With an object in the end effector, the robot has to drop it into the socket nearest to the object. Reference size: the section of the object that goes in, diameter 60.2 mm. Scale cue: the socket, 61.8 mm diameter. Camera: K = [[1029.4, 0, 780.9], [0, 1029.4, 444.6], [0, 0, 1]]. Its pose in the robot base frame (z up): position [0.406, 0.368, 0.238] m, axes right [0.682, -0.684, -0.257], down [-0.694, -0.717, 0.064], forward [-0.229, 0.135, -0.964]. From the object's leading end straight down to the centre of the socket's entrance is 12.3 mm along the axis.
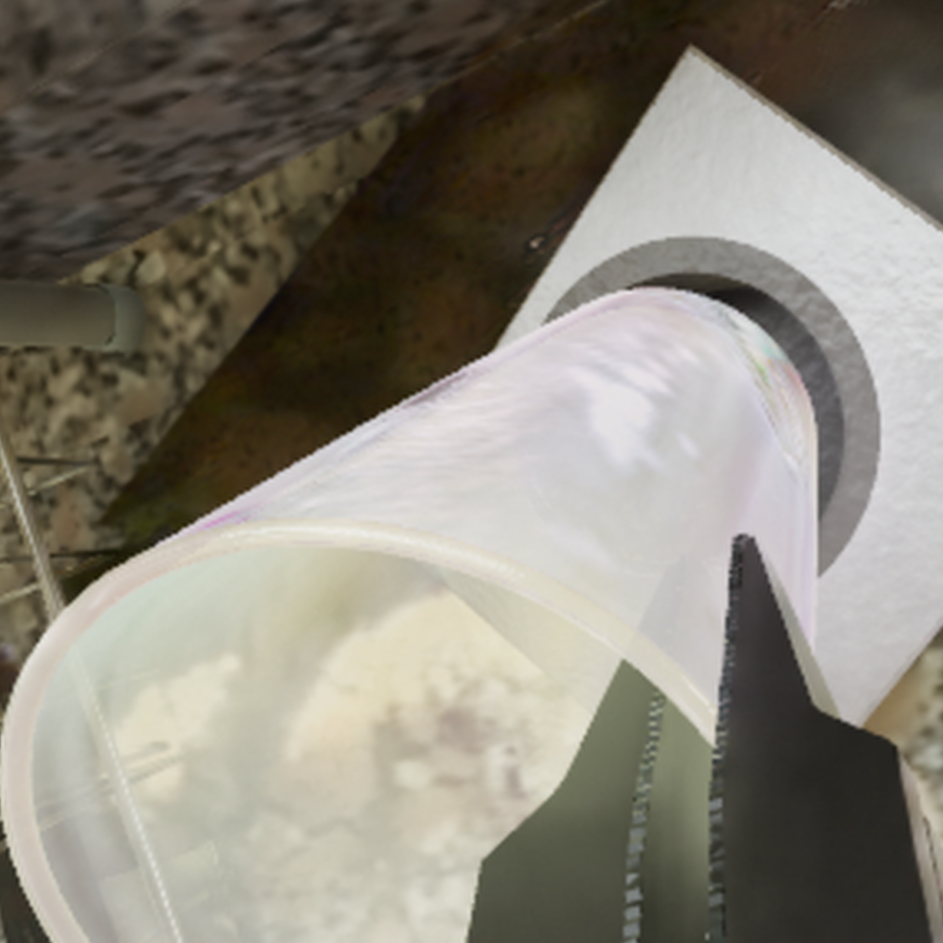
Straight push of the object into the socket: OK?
Not yet. Swing the object's tail end 18.3 degrees toward the top of the picture and 5.8 degrees to the far side, pivoting on its leading end. Then guide it straight in.
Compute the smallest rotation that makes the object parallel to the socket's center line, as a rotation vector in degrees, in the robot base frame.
[-18, 6, 0]
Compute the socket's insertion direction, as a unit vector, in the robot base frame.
[0.00, 0.00, -1.00]
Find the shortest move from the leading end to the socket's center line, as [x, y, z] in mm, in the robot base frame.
[-0.5, 0.0, 0.0]
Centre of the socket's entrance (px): (688, 432)
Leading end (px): (667, 434)
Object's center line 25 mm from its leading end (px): (634, 488)
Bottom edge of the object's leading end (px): (699, 565)
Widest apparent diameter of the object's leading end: 300 px
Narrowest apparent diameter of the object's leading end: 272 px
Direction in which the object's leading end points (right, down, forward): [0.11, -0.36, 0.93]
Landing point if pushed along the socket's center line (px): (690, 430)
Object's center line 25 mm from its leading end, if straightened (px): (609, 442)
